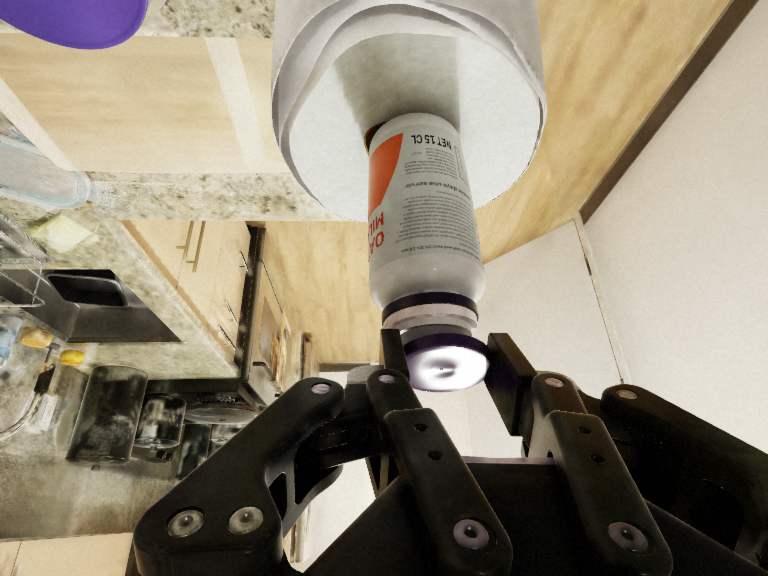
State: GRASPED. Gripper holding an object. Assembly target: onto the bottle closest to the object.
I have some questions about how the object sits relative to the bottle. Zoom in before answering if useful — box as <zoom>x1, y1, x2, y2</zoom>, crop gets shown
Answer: <zoom>350, 280, 550, 480</zoom>
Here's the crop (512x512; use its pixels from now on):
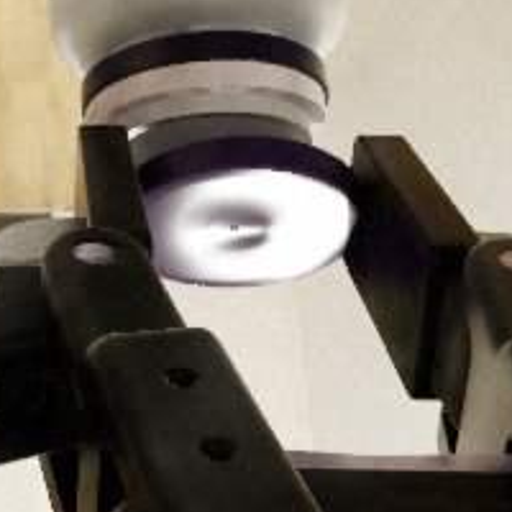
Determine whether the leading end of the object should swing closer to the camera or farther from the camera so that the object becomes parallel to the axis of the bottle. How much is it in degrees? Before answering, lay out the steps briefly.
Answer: Leading end at (236, 204)
10 mm back along its center line: (241, 263)
If it were straight, that would be at (242, 268)
The difference has a component of 3.7 px closer to the camera
At about 1.79 px/mm, that's 3.7 / 1.79 = 2.1 mm
Its rear end leans asin(2.1 / 10) = 12° that way, so its leading end points farther from the camera
Answer: 12 degrees closer
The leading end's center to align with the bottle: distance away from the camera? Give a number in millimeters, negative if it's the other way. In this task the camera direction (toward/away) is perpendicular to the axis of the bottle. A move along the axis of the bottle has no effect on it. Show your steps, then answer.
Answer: Leading end at (236, 204), bottle at (208, 152)
Gap along the axis ≈ 8.0 mm
Pushed straight on, it lands at (231, 155)
Its miss has a component of 4.9 px farther from the camera
Scale that way ≈ 2.27 px/mm
Offset = 4.9 / 2.27 = 2.2 mm
Answer: -2.2
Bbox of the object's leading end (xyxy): [113, 135, 362, 262]
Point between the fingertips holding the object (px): (236, 183)
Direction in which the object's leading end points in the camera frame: [0.00, -0.77, 0.64]
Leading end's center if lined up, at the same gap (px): (212, 201)
